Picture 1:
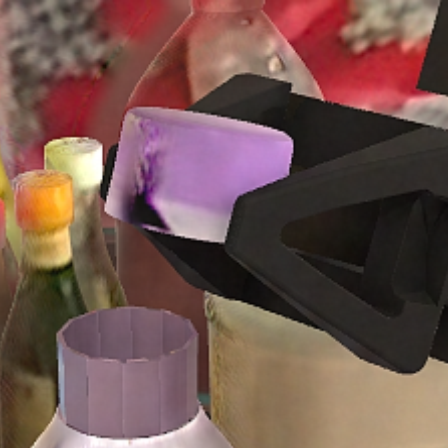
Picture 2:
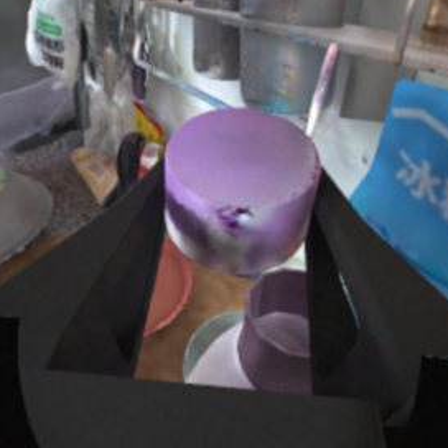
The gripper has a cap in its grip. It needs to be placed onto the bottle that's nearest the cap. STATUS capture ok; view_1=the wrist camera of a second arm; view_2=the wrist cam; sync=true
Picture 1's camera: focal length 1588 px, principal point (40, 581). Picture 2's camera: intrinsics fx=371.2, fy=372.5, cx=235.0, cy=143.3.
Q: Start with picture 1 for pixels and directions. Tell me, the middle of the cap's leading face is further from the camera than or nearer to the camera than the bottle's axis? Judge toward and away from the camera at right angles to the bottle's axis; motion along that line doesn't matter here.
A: Nearer
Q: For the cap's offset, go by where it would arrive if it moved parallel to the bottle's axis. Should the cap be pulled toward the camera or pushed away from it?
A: pushed
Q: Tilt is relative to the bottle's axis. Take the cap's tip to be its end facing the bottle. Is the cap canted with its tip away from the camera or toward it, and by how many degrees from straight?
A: Tip toward the camera, 10.6°
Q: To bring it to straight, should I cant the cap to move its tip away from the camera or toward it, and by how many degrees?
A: Tip away from the camera, 10.6°
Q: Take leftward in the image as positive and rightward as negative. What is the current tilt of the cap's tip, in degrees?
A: 11.0°
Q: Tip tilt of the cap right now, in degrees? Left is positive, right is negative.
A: +11.0°
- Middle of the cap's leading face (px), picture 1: (190, 225)
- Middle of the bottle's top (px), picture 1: (127, 333)
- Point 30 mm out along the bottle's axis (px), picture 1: (125, 237)
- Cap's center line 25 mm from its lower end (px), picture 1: (208, 133)
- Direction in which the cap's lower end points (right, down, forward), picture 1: [-0.16, 0.92, 0.37]
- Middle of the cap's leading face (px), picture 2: (237, 210)
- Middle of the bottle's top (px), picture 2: (299, 307)
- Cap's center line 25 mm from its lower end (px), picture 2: (243, 156)
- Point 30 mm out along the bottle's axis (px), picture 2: (313, 245)
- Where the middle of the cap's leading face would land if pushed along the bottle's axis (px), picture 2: (228, 298)
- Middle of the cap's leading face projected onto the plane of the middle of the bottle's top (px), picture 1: (189, 360)
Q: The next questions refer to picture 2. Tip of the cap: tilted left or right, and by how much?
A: Left by 2.1°
